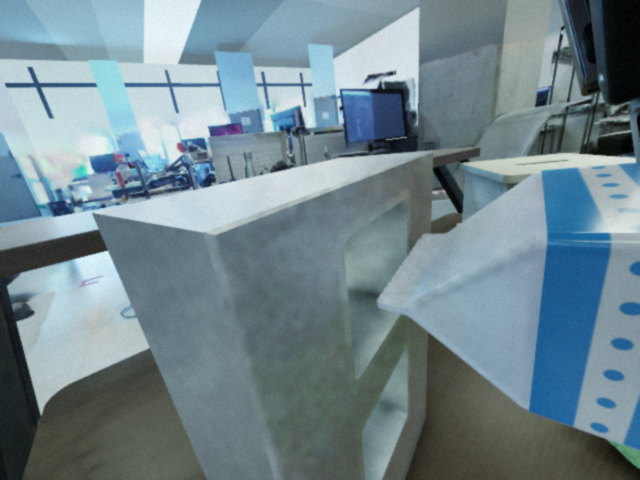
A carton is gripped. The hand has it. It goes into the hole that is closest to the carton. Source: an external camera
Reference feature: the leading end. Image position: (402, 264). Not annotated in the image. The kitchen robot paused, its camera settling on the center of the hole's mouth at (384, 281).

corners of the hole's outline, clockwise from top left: (342, 241), (407, 197), (407, 303), (356, 383)
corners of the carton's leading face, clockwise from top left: (421, 232), (422, 241), (376, 309), (374, 298)
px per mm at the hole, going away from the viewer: 1.2
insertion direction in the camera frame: [-0.81, -0.11, 0.58]
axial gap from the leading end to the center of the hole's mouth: 4.3 mm
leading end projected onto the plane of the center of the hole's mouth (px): (388, 262)
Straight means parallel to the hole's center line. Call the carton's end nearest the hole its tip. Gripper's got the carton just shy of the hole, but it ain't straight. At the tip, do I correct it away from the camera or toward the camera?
Toward
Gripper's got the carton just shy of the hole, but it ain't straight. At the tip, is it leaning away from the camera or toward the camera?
Away
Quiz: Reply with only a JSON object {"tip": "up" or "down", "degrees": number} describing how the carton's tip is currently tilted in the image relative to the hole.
{"tip": "down", "degrees": 3.2}
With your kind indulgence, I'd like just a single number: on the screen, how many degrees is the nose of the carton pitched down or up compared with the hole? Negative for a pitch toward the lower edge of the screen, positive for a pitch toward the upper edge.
-3.2°
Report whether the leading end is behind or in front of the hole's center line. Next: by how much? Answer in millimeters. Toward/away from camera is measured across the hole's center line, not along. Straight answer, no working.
behind, 0.9 mm
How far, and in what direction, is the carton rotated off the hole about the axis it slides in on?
5.9 degrees counterclockwise
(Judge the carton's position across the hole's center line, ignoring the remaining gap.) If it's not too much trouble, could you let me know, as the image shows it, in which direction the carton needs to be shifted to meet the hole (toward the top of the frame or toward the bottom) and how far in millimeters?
Toward the bottom of the frame, 5.7 mm
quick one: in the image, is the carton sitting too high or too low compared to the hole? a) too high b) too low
a
